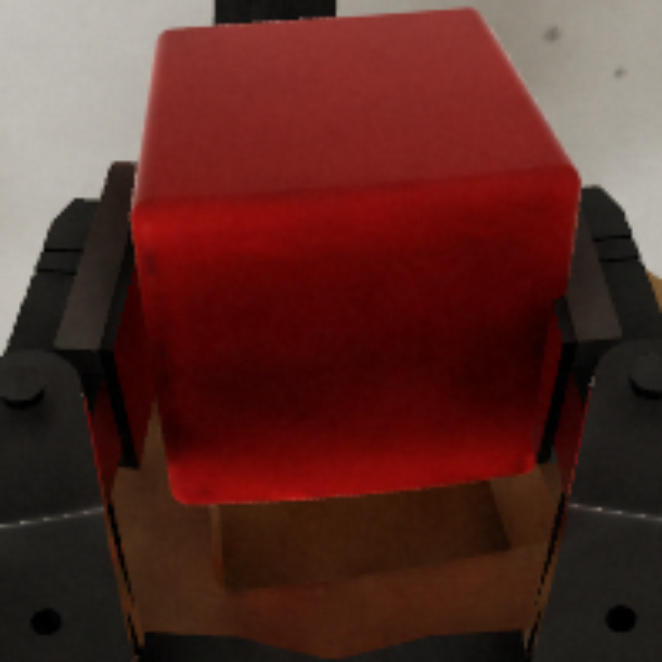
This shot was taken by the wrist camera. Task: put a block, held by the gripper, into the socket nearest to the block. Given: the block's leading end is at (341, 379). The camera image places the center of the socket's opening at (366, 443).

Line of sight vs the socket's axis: 40°
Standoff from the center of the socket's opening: 15.2 mm
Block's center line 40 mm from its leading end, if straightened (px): (335, 150)
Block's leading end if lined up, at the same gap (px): (366, 376)
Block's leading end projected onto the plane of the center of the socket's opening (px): (342, 445)
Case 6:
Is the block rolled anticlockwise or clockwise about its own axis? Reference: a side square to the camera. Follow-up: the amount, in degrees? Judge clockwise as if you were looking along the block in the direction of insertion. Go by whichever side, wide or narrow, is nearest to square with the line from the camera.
Anticlockwise, 6°
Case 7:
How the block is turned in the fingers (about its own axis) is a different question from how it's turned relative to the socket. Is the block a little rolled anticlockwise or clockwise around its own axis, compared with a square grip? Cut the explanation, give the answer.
Anticlockwise
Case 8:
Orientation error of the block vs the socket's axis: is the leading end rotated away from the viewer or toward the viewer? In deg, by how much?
Toward, 2°
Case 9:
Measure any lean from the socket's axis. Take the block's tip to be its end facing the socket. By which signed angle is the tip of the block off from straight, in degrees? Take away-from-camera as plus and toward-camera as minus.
-2°
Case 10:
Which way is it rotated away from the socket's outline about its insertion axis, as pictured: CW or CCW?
CW
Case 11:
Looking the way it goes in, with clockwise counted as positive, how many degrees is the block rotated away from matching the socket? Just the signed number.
+3
